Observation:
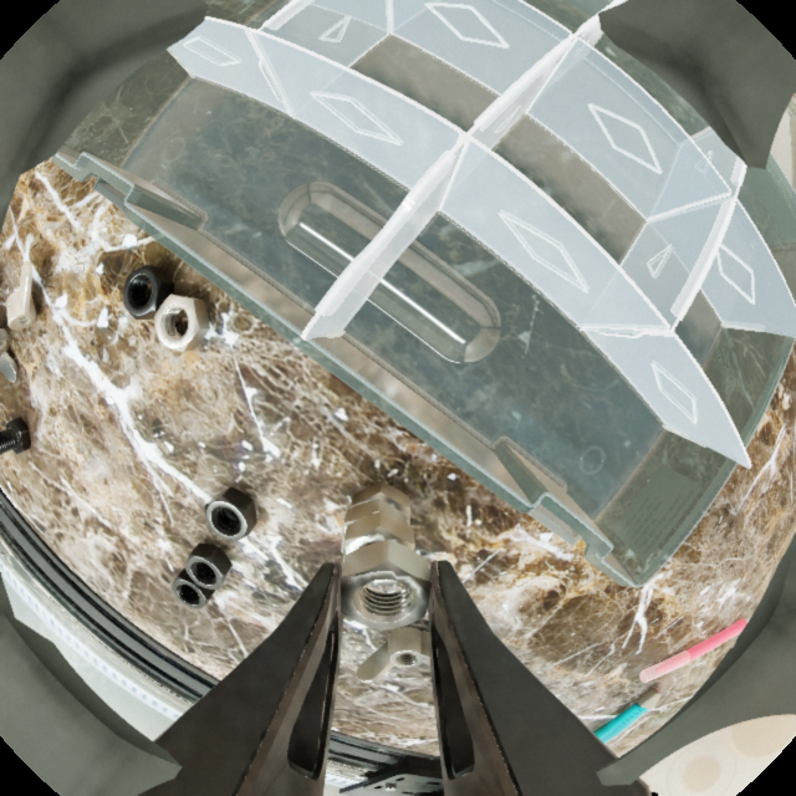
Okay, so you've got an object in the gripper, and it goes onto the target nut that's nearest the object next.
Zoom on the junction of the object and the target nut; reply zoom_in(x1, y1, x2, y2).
zoom_in(290, 490, 460, 660)
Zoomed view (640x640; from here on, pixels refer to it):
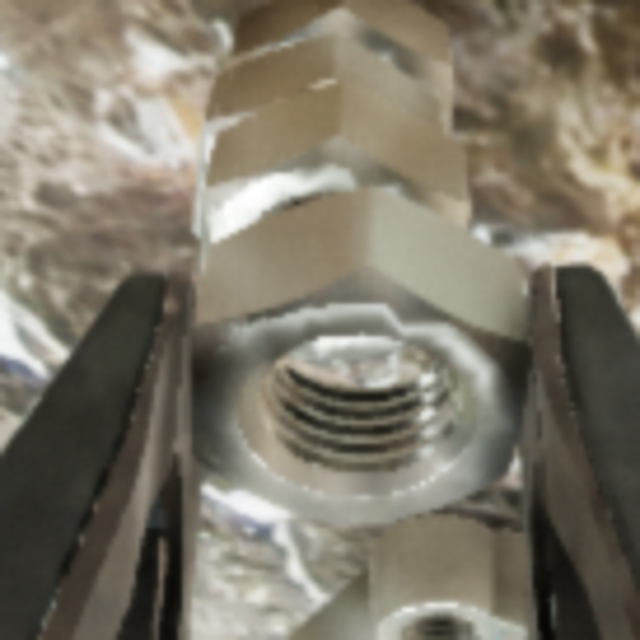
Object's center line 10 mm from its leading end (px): (357, 398)
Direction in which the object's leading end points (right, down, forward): [-0.02, -0.20, 0.98]
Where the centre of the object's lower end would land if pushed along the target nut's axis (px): (361, 216)

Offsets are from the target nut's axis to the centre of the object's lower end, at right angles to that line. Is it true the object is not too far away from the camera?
Yes

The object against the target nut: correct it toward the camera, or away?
away
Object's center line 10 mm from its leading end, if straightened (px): (356, 396)
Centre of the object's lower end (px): (358, 313)
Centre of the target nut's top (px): (331, 268)
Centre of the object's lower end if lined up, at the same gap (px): (325, 367)
